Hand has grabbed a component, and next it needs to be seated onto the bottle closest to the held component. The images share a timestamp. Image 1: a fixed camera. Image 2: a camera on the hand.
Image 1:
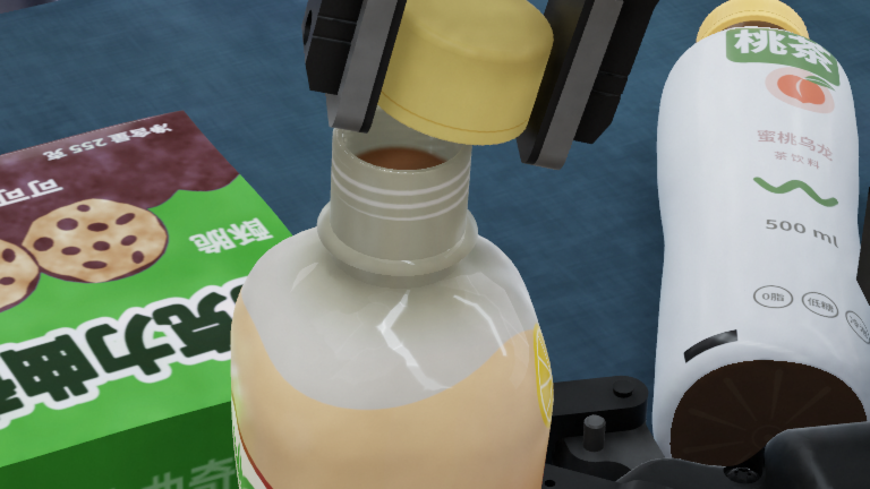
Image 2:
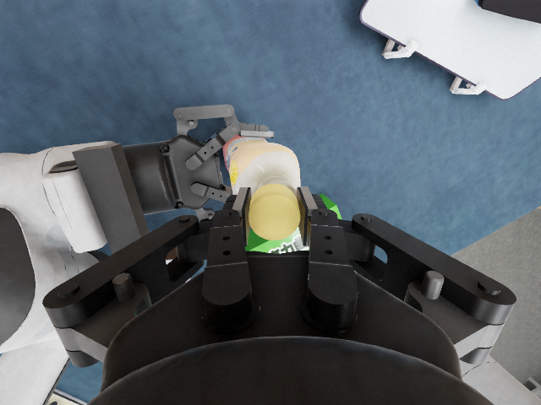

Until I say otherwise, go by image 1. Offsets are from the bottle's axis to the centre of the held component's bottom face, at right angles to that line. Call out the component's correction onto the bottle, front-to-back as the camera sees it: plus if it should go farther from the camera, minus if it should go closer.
+0.6 mm
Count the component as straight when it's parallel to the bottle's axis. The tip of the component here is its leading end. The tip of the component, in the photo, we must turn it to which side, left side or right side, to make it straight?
right
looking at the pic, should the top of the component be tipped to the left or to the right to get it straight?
left
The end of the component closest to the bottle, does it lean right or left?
It leans left.
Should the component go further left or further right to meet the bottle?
left
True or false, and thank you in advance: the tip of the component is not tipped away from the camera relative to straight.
True
